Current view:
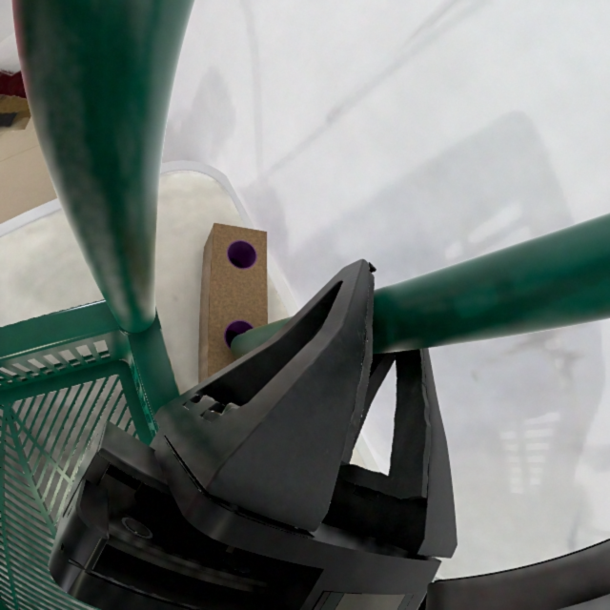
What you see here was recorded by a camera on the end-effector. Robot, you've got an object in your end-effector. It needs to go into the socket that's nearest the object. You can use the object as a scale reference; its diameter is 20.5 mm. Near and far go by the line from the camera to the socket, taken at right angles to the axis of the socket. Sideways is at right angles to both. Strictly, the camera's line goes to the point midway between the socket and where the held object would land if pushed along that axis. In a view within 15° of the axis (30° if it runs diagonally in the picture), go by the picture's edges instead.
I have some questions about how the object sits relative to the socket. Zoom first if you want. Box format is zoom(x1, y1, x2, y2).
zoom(190, 300, 300, 410)
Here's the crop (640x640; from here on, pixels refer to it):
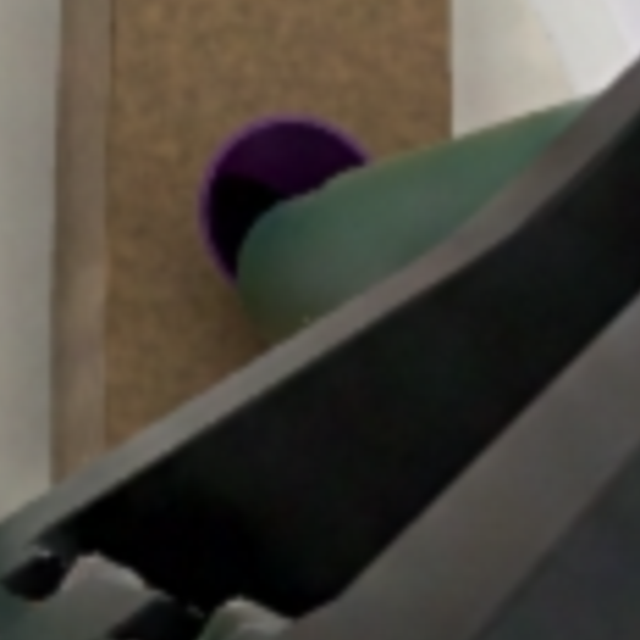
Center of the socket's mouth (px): [296, 213]
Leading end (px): [313, 278]
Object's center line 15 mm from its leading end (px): [363, 269]
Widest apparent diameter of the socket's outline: 187 px
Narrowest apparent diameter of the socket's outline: 174 px
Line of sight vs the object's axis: 21.1 degrees
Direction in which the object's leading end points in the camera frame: [-0.53, 0.19, 0.83]
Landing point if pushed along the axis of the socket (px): [305, 283]

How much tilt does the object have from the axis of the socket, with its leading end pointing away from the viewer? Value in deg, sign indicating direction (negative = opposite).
-1.7

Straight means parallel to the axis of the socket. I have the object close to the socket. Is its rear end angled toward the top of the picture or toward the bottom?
Bottom
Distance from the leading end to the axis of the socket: 8 mm
